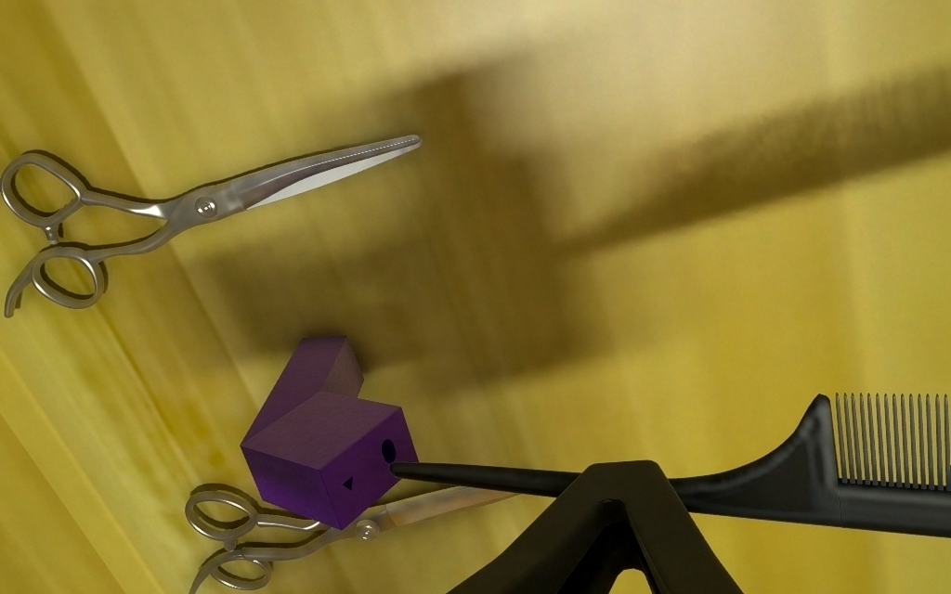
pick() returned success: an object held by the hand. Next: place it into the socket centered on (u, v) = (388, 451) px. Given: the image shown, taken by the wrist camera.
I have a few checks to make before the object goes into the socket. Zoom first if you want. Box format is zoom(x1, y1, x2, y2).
zoom(200, 304, 490, 594)
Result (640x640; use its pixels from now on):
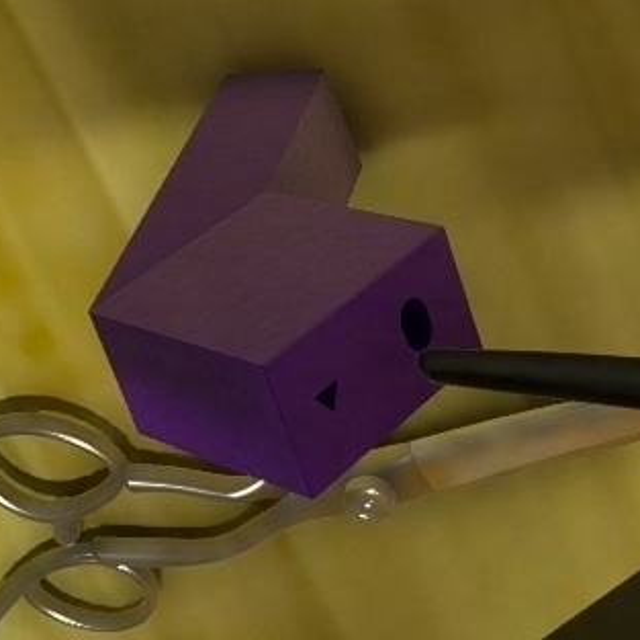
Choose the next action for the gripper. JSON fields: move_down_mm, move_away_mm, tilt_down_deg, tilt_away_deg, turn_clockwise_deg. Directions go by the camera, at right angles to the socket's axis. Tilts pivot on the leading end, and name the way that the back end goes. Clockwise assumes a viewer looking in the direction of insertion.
{"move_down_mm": -4.4, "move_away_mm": 17.2, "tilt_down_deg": 8, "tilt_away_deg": -8, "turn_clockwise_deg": 0}
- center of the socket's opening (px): (416, 324)
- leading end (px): (420, 364)
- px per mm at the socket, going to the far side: 5.5
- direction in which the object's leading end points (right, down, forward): [-0.86, 0.05, 0.51]
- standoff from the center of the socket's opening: 19.7 mm
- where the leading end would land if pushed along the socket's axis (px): (308, 333)
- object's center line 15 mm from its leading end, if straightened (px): (516, 391)
